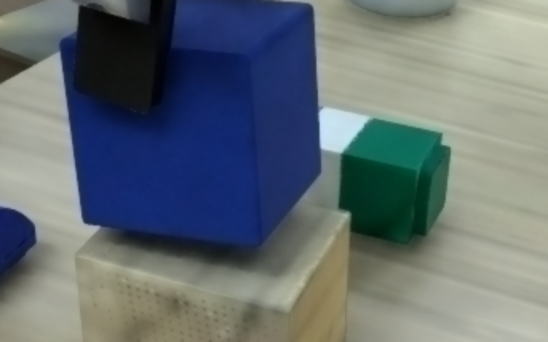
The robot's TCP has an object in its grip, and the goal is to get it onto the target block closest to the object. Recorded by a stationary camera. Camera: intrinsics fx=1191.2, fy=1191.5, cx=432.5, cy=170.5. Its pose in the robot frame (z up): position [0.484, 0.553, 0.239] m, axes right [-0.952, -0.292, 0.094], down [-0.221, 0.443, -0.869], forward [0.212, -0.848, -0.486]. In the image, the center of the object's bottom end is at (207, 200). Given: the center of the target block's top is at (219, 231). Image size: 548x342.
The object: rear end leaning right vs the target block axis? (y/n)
No

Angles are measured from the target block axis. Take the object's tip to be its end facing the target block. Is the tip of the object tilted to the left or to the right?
The tip is tilted to the right.

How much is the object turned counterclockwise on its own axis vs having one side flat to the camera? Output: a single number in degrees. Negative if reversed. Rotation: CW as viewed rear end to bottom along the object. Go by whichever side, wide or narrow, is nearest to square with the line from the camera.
-28

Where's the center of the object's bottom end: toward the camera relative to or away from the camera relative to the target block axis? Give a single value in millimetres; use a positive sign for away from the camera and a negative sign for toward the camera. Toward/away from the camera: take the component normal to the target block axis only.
5.6

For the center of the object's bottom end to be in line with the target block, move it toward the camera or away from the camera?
Toward

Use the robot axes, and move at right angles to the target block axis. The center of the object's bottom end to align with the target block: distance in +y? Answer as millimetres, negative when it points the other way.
3.6

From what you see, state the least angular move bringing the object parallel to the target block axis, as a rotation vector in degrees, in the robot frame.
[-4, -7, 0]

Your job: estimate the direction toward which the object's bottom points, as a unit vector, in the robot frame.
[-0.12, 0.07, -0.99]

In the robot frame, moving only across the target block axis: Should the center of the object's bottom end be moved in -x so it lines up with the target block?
Yes

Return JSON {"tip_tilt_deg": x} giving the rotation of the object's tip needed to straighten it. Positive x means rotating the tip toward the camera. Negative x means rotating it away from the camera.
{"tip_tilt_deg": -7}
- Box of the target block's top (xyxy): [63, 163, 361, 312]
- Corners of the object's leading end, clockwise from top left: (72, 226), (164, 156), (331, 175), (260, 252)
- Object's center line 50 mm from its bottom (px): (193, 27)
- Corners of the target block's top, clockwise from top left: (63, 252), (161, 163), (361, 212), (289, 312)
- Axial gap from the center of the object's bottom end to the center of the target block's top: 6.7 mm
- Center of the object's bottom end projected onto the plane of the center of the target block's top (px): (207, 220)
